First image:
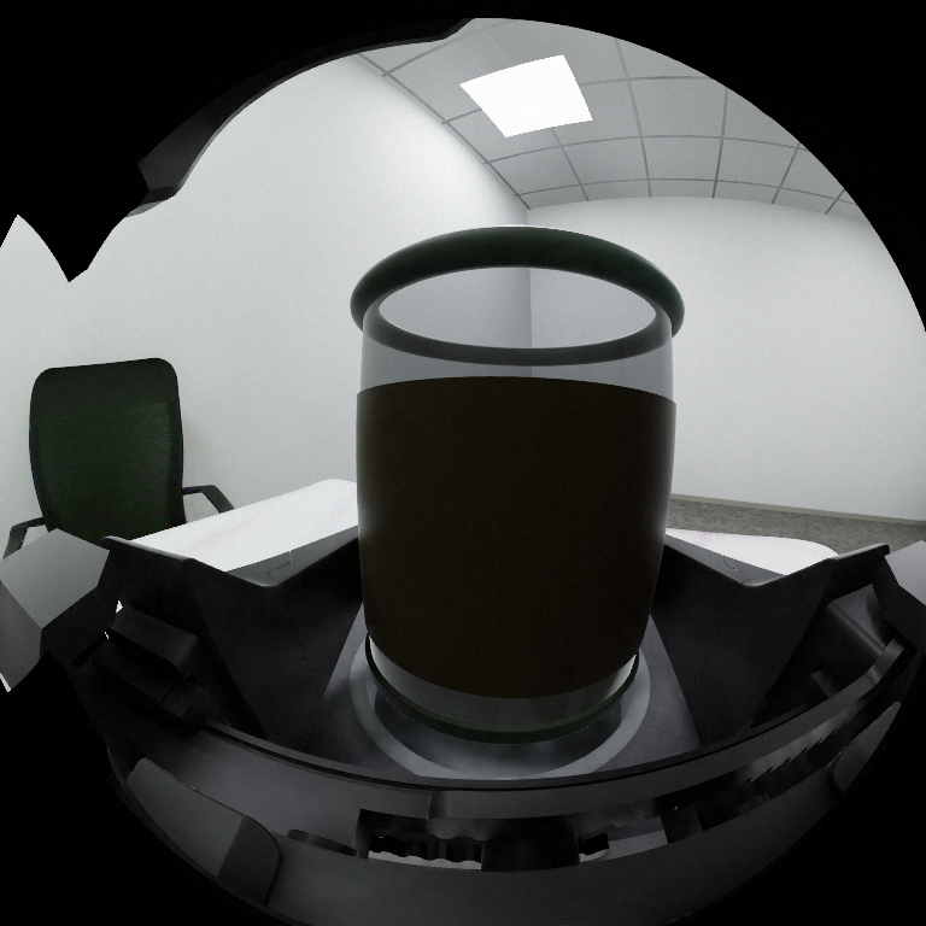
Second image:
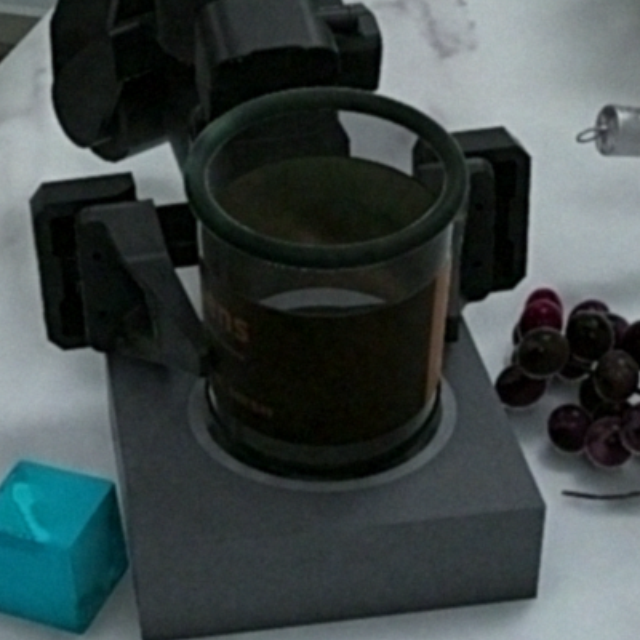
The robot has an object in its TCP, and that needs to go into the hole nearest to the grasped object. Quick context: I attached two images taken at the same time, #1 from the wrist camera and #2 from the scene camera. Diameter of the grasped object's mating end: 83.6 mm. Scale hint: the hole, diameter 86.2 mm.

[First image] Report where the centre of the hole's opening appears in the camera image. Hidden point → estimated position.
(501, 661)

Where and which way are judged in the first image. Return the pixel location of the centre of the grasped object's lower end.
(502, 646)

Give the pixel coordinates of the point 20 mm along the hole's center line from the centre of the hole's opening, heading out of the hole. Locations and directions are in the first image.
(505, 613)

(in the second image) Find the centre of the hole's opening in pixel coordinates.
(321, 406)

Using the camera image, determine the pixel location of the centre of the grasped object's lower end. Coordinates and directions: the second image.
(322, 392)

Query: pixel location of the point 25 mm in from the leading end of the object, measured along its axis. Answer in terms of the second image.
(323, 340)

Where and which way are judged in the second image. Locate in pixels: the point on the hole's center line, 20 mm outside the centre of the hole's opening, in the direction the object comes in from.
(322, 360)

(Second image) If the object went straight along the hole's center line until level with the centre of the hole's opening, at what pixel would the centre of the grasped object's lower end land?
(322, 406)

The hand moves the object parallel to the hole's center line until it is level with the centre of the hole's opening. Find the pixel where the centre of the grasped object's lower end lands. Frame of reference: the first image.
(501, 660)

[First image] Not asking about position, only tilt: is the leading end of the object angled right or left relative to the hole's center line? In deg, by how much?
Left, 1°

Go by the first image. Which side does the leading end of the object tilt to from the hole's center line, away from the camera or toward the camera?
Toward

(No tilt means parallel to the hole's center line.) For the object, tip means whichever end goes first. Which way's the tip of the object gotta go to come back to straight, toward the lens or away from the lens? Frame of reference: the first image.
Away

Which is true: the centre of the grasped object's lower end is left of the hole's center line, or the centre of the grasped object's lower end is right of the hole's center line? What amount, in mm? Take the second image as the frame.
Right, 0.2 mm
